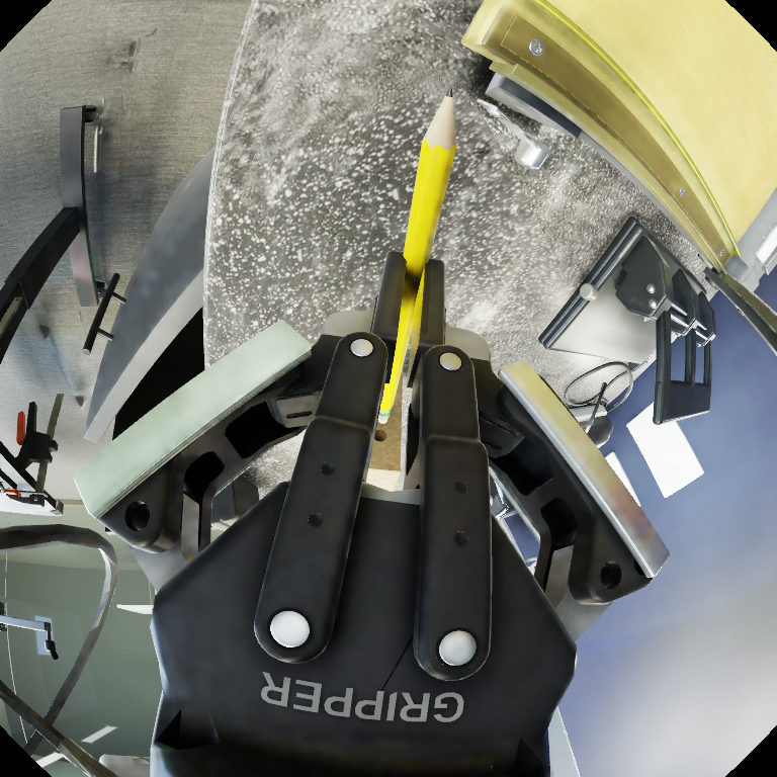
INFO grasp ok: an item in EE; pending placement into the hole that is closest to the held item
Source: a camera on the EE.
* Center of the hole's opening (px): (380, 435)
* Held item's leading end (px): (382, 419)
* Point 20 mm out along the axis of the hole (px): (383, 420)
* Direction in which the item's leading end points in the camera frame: [-0.09, 0.43, 0.90]
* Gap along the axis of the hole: 15.7 mm
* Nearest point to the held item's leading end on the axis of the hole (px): (382, 423)
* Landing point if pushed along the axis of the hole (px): (380, 431)

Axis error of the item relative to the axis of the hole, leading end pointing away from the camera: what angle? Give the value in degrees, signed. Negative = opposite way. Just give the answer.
11.2

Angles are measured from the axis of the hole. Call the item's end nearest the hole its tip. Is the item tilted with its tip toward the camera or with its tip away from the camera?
It's tilted 11.2° with its tip away from the camera.

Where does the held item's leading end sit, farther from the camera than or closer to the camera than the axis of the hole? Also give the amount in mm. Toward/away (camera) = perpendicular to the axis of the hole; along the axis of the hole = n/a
Farther, 3.1 mm

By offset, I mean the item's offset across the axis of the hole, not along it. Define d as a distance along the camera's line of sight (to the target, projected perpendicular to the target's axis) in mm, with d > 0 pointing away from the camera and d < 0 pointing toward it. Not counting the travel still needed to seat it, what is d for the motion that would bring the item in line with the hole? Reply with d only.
-3.1
